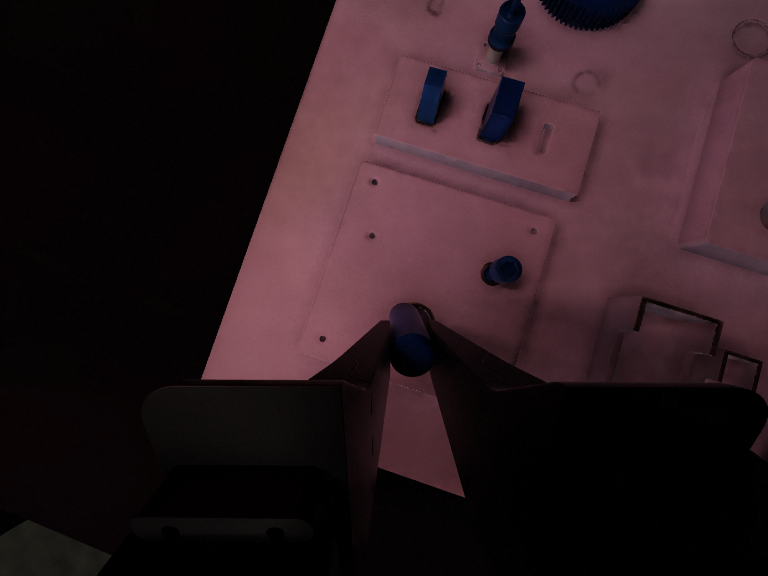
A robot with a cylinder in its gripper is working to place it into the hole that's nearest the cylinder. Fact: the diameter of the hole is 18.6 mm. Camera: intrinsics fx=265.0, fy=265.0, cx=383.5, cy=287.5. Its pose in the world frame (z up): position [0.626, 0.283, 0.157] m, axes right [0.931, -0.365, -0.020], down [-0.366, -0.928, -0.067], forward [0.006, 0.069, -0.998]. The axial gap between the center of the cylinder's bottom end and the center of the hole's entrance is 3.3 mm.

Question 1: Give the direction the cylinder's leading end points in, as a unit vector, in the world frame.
[0.08, 0.21, -0.97]

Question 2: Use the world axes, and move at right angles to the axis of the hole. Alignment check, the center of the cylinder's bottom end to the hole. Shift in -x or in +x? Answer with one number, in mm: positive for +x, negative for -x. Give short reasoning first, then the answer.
Move right ≈ 5.7 mm, along [0.93, -0.37, 0.00]
Move down in the image ≈ 3.6 mm, along [-0.37, -0.93, 0.00]
x: 5.7 × 0.93 + 3.6 × -0.37 = 4.0 mm
So: 4.0

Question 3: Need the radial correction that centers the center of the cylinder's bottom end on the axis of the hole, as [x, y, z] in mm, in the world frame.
[4.0, -5.4, 0.0]

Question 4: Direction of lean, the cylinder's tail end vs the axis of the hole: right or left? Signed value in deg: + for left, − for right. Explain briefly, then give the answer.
Leading end at (404, 317)
30 mm back along its center line: (408, 336)
If it were straight, that would be at (408, 320)
The difference has a component of 0.3 px right
At about 2.46 px/mm, that's 0.3 / 2.46 = 0.1 mm
Its tail end leans asin(0.1 / 30) = 0° that way
So: 0

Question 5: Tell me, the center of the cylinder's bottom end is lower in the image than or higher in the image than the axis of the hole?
Higher

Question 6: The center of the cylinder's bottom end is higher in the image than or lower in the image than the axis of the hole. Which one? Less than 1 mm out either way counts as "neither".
Higher

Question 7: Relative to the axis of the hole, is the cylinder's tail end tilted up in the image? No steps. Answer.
No

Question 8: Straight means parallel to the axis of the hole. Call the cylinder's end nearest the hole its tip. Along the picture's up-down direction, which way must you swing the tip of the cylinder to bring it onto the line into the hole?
Downward

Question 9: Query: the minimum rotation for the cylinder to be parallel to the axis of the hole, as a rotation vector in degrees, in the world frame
[-12, 4, 0]
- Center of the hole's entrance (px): (414, 323)
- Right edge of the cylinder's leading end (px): (419, 317)
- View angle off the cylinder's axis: 16°
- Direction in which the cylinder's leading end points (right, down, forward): [0.01, -0.16, 0.99]
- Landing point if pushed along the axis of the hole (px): (403, 316)
